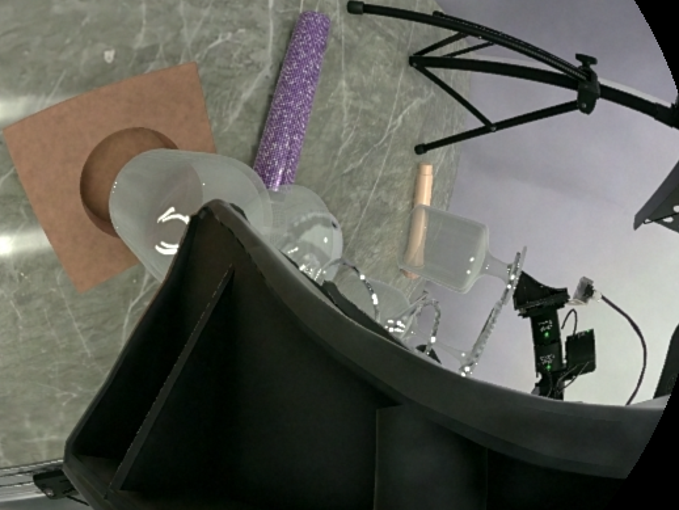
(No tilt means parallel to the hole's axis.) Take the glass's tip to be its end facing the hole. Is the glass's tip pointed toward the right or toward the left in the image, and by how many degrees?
Toward the left, 4°
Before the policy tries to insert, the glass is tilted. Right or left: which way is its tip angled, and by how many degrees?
Left, 4 degrees
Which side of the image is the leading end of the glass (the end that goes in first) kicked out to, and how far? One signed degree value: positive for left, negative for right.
4°
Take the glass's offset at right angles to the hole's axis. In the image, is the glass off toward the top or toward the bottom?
Bottom
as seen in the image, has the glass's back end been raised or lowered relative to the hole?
it's been raised.
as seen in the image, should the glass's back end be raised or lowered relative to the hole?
it should be lowered.
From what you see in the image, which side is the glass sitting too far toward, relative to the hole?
The right
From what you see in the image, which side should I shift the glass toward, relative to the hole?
The left
